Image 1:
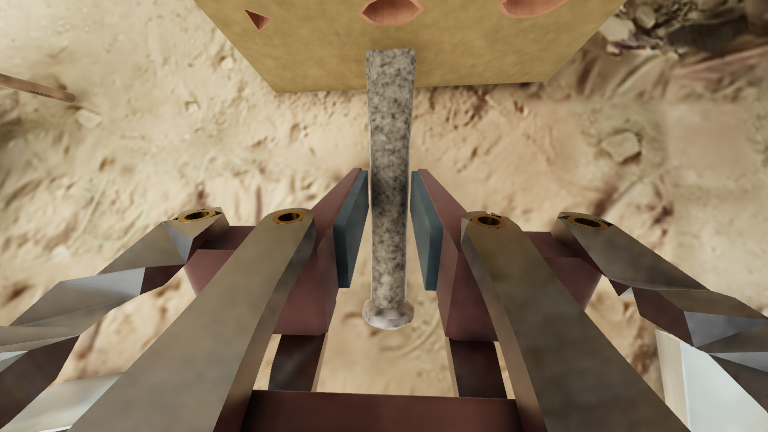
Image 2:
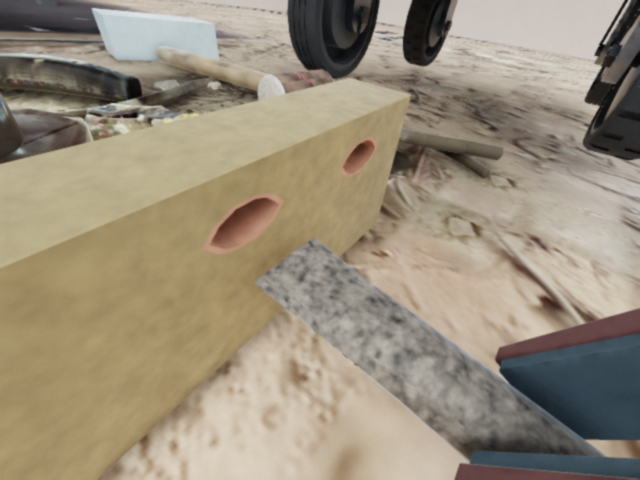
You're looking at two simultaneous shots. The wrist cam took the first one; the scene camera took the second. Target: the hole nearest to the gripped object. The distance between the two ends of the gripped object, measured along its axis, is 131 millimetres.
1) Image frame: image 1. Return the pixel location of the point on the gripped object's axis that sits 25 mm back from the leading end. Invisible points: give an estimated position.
[390, 105]
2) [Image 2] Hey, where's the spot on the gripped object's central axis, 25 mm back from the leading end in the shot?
[361, 318]
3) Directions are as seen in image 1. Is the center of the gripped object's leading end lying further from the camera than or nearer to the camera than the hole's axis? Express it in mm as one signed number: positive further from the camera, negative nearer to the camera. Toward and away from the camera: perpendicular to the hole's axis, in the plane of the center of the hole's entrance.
4.0
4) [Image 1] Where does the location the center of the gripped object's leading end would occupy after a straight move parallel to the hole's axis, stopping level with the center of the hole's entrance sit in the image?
[390, 19]
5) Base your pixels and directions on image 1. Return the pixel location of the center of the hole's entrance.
[390, 11]
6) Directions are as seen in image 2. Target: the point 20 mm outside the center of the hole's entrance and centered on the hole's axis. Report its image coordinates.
[302, 255]
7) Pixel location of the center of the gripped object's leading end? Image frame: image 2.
[287, 258]
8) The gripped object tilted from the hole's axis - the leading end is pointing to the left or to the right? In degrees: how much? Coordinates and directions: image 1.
right, 1°
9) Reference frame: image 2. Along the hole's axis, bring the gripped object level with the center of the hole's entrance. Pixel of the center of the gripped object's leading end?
[247, 233]
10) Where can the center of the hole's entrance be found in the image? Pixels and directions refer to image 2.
[247, 222]
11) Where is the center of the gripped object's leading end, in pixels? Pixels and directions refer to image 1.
[390, 49]
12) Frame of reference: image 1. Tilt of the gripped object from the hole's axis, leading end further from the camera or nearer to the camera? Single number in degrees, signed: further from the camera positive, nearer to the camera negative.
-9
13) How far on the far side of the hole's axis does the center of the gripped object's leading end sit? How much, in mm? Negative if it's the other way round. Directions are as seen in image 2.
3.0
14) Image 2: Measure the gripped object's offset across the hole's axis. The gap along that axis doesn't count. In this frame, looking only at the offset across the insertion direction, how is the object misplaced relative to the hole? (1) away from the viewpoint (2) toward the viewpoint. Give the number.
1
